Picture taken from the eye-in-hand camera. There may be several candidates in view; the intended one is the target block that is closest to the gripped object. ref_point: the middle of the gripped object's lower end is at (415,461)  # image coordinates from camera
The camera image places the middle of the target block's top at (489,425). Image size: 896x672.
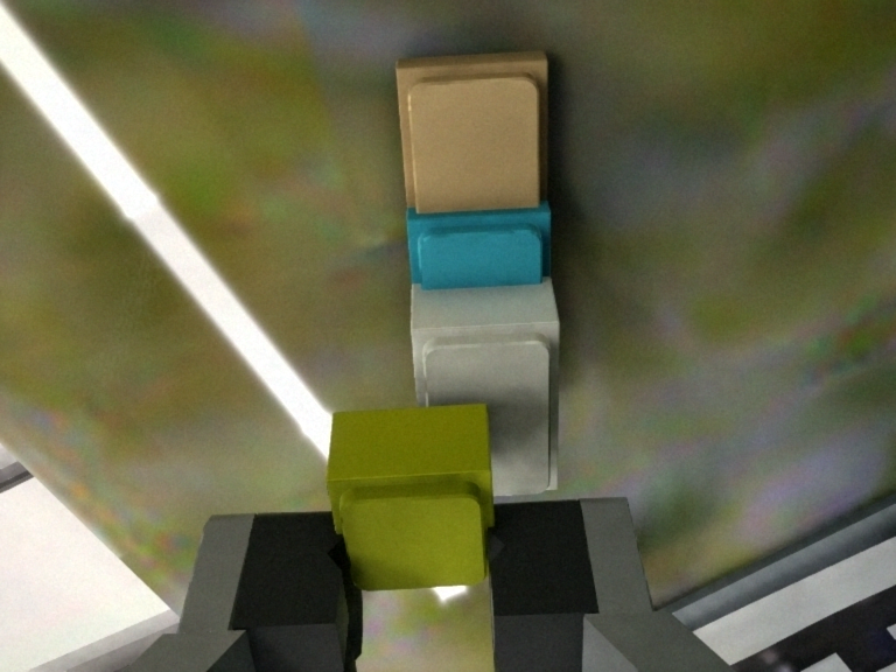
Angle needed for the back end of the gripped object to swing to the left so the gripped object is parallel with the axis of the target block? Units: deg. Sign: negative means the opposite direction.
0

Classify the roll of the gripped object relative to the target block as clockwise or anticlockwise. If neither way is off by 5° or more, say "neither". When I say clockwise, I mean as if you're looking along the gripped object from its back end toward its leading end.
neither
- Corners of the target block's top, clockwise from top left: (421,347), (552,340), (551,495), (433,501)

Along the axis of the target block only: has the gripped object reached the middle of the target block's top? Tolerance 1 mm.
No
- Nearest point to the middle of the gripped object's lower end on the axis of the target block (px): (492,457)
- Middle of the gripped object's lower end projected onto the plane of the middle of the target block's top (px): (416,428)

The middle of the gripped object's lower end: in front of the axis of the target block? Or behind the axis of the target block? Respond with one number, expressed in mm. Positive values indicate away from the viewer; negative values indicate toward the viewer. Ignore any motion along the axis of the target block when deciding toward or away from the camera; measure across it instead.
0.1
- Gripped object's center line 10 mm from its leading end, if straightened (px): (415,528)

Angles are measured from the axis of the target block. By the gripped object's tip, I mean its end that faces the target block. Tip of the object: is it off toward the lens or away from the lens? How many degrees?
Toward the lens, 5°

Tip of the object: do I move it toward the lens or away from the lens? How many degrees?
Away from the lens, 5°

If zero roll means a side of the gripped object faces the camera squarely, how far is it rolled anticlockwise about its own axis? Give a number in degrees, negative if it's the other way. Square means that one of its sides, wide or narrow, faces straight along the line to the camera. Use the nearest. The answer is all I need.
5
